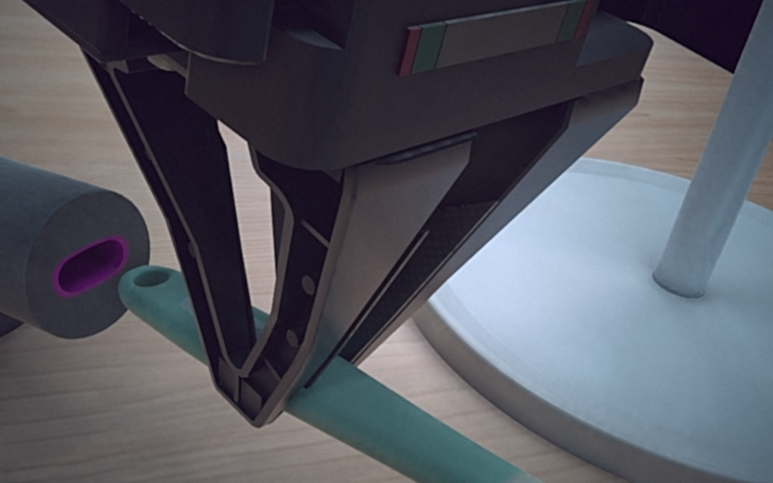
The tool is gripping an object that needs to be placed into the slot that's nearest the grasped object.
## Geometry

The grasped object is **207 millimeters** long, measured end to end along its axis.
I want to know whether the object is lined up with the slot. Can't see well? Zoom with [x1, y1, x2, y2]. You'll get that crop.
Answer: [50, 180, 250, 380]
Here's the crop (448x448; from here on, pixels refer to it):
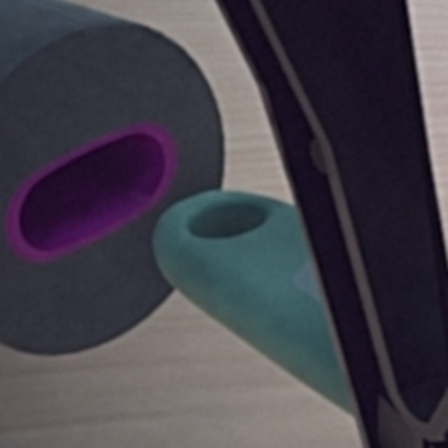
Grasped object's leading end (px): (184, 217)
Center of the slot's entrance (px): (94, 191)
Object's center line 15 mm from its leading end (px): (271, 267)
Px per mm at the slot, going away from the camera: 7.6
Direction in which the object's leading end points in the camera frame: [-0.72, -0.29, 0.63]
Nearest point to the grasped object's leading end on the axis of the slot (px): (164, 217)
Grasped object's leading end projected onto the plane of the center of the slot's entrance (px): (114, 190)
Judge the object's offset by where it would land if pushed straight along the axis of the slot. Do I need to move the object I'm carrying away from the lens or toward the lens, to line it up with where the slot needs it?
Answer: I need to move it toward the lens.
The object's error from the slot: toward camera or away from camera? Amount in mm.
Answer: Away from camera, 2.5 mm.
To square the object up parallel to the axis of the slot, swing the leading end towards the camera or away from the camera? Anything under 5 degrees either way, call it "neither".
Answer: Towards
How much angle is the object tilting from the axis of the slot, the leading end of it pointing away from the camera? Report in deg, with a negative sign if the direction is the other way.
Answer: 7
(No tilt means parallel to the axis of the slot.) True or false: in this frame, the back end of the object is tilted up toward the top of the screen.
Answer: False
